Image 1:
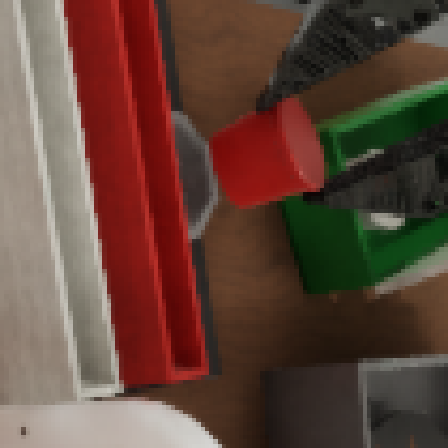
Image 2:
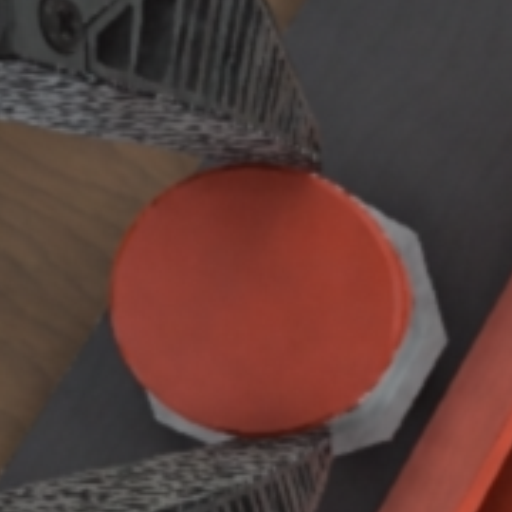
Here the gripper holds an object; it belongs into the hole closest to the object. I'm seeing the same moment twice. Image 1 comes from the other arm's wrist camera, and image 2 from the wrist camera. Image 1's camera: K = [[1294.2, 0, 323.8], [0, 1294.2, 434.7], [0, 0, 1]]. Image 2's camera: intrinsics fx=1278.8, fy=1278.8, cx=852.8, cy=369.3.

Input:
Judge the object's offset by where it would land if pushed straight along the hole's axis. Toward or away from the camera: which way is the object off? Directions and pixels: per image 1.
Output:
Away from the camera

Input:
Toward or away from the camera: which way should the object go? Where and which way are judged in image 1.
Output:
Toward the camera

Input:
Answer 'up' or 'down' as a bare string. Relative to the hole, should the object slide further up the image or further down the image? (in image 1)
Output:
up

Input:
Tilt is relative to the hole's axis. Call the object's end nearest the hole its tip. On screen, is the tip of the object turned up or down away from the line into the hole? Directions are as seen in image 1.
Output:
down

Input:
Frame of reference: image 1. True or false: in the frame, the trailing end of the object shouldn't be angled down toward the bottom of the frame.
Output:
False

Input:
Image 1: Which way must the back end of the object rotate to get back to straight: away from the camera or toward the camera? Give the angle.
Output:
Toward the camera, 19°

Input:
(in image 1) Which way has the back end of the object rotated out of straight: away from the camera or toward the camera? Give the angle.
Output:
Away from the camera, 19°
